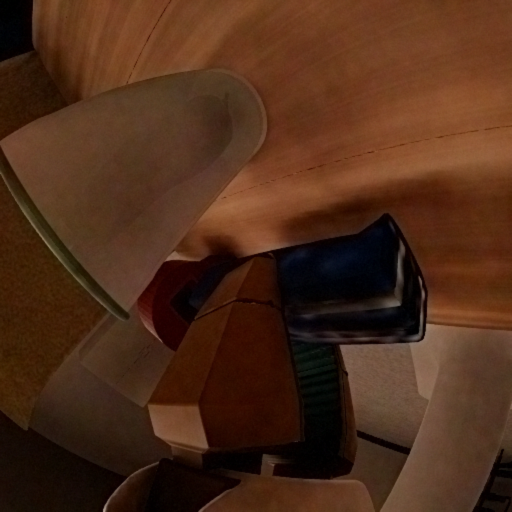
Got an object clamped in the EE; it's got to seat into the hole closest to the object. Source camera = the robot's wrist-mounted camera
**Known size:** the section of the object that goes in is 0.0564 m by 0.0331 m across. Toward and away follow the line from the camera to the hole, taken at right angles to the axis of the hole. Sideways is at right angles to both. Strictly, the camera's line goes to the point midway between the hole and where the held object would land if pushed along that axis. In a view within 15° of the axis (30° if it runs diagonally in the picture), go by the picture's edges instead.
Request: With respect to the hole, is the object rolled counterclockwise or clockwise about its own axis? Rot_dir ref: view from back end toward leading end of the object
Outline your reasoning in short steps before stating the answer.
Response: Across its leading end, its midline runs from (214, 324) to (232, 289)
Matched to the hole, that would run from (211, 322) to (234, 291)
So it's rolled about 9° counterclockwise
=> Counterclockwise
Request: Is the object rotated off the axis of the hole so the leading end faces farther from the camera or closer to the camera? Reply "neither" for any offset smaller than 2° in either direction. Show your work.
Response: Leading end at (223, 306)
50 mm back along its center line: (266, 302)
If it were straight, that would be at (268, 320)
The difference has a component of 6.2 px closer to the camera
At about 1.15 px/mm, that's 6.2 / 1.15 = 5.4 mm
Its back end leans asin(5.4 / 50) = 6° that way, so its leading end points farther from the camera
=> Farther
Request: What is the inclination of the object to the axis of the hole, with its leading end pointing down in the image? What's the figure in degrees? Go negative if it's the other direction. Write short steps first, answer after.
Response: Leading end at (223, 306)
50 mm back along its center line: (266, 302)
If it were straight, that would be at (268, 320)
The difference has a component of 16.2 px up in the image
At about 1.62 px/mm, that's 16.2 / 1.62 = 10.0 mm
Its back end leans asin(10.0 / 50) = 12° that way, so its leading end points down in the image
=> 12
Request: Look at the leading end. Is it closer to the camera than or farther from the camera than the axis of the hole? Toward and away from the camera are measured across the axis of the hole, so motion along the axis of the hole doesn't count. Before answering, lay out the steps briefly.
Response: Leading end at (223, 306), hole at (197, 309)
Gap along the axis ≈ 68.4 mm
Pushed straight in, it lands at (185, 293)
Its miss has a component of 17.2 px closer to the camera
Scale that way ≈ 0.87 px/mm
Offset = 17.2 / 0.87 = 19.8 mm
=> Closer
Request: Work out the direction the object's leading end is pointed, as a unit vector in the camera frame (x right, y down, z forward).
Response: [-0.63, 0.21, 0.75]
